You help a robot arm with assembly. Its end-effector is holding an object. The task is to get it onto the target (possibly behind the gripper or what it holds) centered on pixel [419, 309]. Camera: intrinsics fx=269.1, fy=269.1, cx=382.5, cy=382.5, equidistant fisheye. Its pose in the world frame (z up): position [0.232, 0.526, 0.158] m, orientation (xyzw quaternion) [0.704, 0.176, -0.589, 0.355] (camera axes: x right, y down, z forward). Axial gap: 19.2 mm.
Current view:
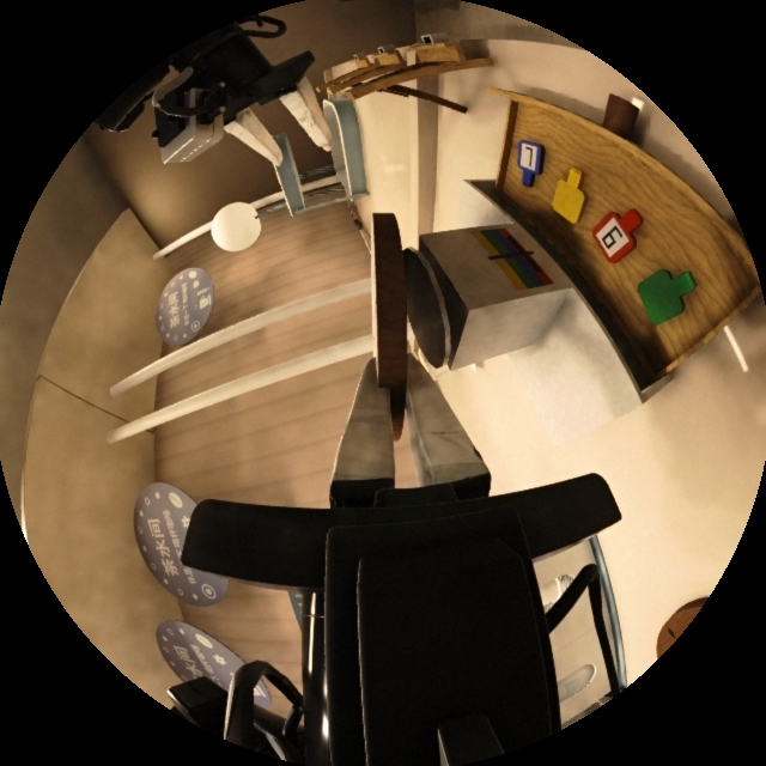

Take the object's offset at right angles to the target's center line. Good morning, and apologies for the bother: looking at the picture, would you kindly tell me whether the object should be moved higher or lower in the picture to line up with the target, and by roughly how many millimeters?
Higher, by 6.3 mm
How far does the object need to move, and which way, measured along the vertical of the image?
6.3 mm toward the top
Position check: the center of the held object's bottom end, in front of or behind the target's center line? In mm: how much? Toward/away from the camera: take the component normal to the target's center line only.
Hard to tell from this view: somewhere between 8.0 mm in front and 4.0 mm behind. A closer look or another angle would help.
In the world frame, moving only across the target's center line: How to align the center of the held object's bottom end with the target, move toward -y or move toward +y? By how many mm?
+y, 5.9 mm
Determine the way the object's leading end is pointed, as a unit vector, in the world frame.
[0.19, -0.18, -0.97]
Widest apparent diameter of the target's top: 125 px
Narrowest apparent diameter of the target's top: 34 px
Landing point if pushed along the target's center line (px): x=421, y=318
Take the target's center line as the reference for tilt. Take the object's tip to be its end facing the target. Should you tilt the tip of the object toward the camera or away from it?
away
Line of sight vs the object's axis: 85 degrees
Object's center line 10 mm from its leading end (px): x=375, y=327
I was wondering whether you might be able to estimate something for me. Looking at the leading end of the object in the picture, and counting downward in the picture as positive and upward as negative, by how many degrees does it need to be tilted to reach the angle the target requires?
-15°
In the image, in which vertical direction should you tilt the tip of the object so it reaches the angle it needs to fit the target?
Up
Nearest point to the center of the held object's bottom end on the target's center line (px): x=389, y=317
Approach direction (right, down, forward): [0.95, -0.29, 0.05]
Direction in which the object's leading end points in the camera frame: [1.00, -0.03, 0.04]
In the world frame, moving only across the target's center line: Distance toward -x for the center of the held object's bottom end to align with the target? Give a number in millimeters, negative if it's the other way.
2.6
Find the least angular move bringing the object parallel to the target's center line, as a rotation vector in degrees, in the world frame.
[10, 11, 0]
